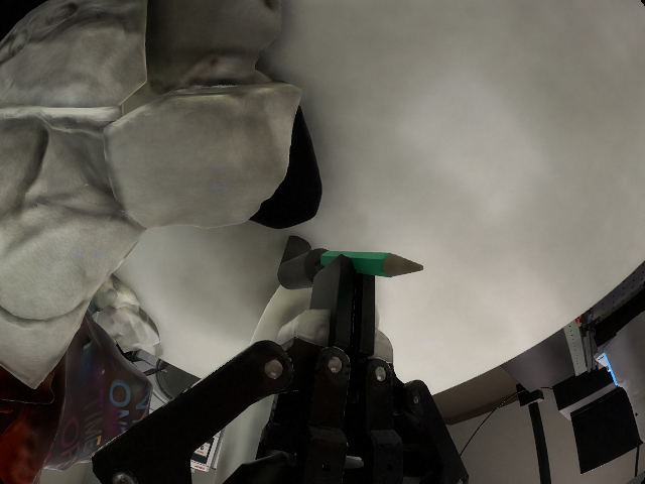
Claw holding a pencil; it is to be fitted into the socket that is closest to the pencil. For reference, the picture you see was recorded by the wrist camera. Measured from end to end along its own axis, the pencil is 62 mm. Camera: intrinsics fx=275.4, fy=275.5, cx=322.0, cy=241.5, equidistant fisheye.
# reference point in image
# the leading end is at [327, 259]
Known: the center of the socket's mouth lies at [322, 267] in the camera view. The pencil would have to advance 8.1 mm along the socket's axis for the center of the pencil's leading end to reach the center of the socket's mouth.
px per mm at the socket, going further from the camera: 1.8

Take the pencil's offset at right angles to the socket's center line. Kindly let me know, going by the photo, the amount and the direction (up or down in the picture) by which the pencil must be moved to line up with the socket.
Down, 3 mm
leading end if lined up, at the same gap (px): [329, 265]

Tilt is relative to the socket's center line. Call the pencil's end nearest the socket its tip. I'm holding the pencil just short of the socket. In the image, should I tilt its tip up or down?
Down

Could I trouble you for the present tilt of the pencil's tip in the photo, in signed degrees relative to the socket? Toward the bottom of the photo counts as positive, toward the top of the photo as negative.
-10°
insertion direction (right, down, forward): [-0.42, 0.19, 0.89]
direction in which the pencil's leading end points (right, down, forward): [-0.43, 0.01, 0.90]

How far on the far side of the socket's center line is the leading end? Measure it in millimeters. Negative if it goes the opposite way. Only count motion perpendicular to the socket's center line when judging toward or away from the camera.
0
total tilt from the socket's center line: 10°
